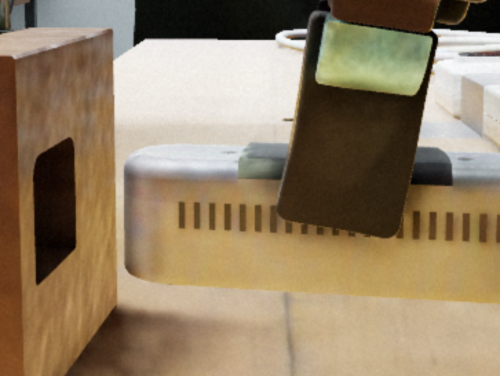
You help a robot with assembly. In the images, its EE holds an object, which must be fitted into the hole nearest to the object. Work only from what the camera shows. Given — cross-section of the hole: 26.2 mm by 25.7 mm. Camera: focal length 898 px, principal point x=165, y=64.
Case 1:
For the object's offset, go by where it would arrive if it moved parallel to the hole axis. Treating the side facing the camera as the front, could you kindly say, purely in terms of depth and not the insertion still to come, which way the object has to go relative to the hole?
Toward the back
